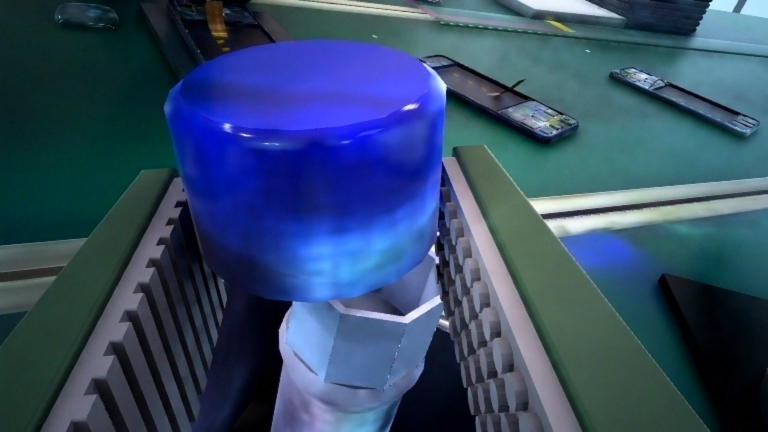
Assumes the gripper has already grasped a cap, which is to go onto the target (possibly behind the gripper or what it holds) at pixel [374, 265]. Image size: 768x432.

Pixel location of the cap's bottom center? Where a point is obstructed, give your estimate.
(320, 220)
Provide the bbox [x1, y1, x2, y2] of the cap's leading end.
[198, 163, 437, 301]
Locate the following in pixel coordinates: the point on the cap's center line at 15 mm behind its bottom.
(312, 125)
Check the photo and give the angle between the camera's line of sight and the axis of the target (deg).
51.4
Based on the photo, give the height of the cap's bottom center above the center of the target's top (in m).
0.0166
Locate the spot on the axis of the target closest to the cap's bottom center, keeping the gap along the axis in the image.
(395, 190)
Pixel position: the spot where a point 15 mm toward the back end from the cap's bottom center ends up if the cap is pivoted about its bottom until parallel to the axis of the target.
(338, 128)
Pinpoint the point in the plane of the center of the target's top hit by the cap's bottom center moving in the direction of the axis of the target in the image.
(304, 302)
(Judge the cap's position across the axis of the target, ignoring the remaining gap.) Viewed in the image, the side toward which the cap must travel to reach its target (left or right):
Right
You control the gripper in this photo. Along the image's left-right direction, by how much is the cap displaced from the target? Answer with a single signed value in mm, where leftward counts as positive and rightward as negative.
+10.3 mm
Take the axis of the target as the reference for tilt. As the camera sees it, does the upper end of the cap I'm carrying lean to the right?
No
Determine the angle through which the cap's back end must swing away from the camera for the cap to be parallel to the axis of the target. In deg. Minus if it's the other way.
1.4
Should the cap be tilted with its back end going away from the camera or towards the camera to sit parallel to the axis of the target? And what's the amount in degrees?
1.4° away
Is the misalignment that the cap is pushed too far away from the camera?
No
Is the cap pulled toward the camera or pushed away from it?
pulled
